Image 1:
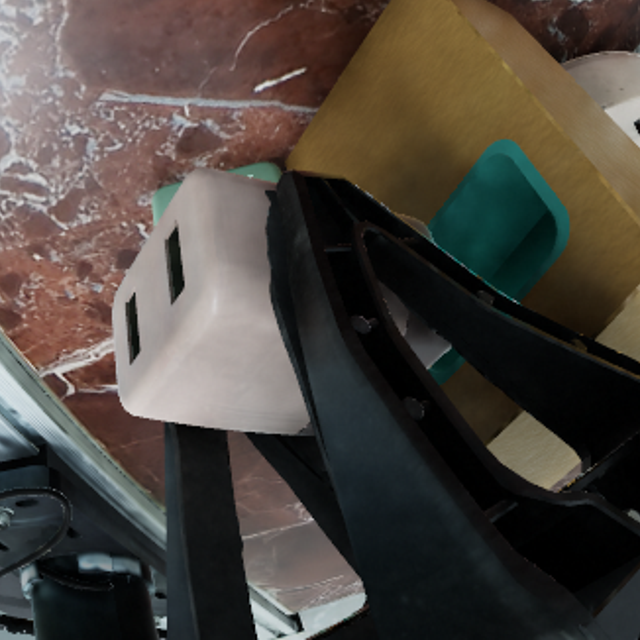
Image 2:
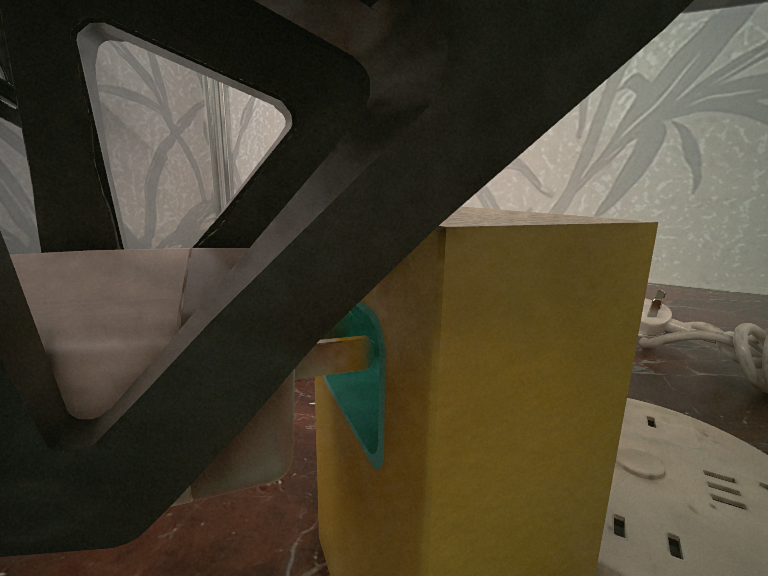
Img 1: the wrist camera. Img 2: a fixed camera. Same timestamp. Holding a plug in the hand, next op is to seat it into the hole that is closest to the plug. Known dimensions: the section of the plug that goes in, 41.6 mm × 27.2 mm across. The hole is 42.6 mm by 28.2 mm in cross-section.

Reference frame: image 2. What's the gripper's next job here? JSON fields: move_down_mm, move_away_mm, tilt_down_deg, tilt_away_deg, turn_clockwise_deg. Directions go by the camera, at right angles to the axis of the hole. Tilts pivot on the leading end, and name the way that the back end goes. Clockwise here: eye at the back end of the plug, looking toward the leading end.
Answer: {"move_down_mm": 3.3, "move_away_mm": 15.3, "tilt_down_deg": 2, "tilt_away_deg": 1, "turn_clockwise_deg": -7}
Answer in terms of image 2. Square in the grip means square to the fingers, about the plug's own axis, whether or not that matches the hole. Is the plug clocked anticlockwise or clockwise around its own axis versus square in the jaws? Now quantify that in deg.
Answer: Clockwise, 2 degrees
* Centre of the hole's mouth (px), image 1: (467, 263)
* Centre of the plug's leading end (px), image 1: (447, 339)
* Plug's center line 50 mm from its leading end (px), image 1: (215, 307)
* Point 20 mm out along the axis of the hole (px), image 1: (387, 245)
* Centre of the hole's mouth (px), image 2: (344, 354)
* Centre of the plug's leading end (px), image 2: (361, 336)
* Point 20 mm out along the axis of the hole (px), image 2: (251, 368)
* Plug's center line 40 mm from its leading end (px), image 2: (115, 360)
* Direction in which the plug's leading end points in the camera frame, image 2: [0.92, -0.05, 0.38]
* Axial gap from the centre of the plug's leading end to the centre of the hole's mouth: 0.2 mm
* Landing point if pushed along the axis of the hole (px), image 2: (362, 335)
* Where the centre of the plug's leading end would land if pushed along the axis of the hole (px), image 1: (448, 339)
